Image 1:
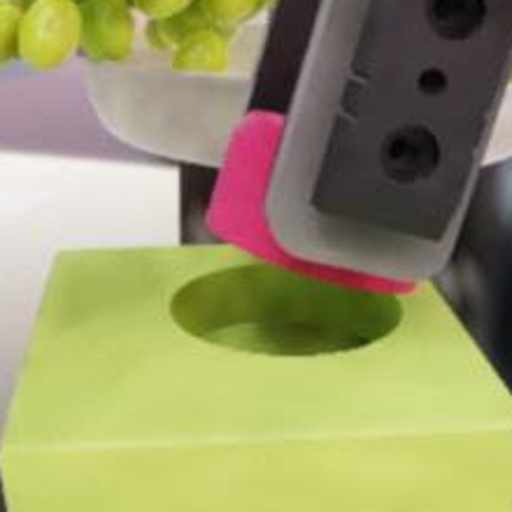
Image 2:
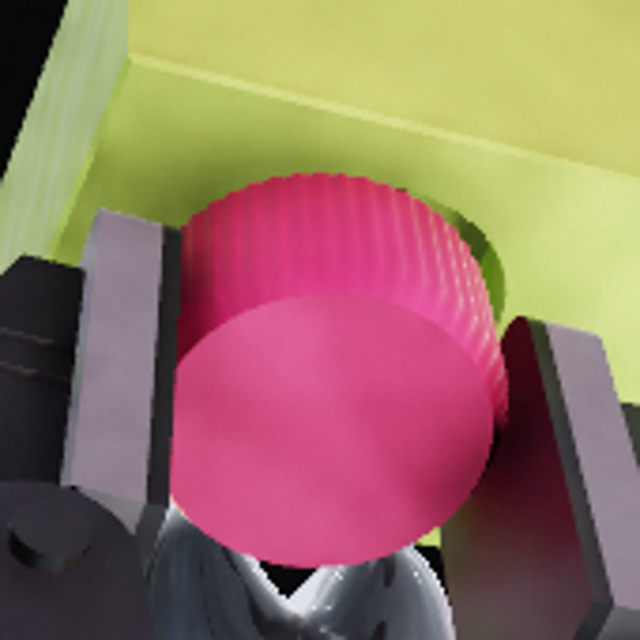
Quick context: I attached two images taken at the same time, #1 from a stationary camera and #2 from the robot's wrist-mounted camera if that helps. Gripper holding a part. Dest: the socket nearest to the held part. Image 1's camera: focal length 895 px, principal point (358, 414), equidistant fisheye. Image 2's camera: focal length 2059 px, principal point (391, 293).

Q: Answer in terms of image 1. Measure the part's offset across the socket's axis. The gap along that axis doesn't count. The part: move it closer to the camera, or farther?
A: Closer

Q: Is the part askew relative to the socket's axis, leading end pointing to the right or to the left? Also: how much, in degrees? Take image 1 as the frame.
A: Left, 15°

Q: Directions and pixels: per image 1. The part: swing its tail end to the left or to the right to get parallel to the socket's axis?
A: Left

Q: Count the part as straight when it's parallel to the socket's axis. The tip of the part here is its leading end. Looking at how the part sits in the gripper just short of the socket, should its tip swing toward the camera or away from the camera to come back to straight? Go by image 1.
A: Its tip should swing 7° away from the camera.

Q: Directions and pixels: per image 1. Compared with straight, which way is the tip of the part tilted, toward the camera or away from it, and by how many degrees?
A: Toward the camera, 7°
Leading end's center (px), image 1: (311, 251)
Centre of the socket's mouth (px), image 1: (286, 304)
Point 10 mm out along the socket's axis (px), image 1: (288, 234)
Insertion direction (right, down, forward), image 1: [-0.06, 0.87, 0.50]
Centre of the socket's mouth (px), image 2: (330, 303)
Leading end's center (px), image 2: (313, 326)
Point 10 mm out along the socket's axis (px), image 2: (335, 390)
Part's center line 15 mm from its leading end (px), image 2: (324, 429)
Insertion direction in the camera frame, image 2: [-0.06, -0.76, 0.65]
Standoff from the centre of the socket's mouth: 6.5 mm
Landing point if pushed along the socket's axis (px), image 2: (311, 269)
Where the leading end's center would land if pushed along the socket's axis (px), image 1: (309, 294)

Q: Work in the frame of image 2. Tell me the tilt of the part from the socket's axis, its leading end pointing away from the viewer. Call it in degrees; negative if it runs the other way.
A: 17

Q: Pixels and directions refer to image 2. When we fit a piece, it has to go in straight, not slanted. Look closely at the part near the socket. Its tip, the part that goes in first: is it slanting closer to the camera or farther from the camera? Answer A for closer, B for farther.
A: B
